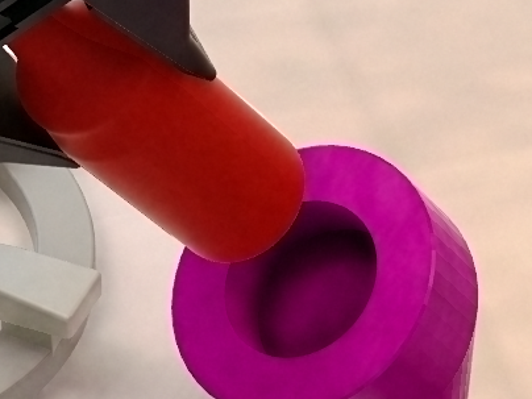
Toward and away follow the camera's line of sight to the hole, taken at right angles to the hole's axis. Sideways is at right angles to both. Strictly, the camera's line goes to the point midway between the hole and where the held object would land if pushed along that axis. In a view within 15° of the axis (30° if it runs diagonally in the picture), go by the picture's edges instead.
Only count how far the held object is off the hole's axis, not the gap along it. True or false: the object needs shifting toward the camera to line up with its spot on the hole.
True
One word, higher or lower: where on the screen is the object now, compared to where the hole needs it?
higher
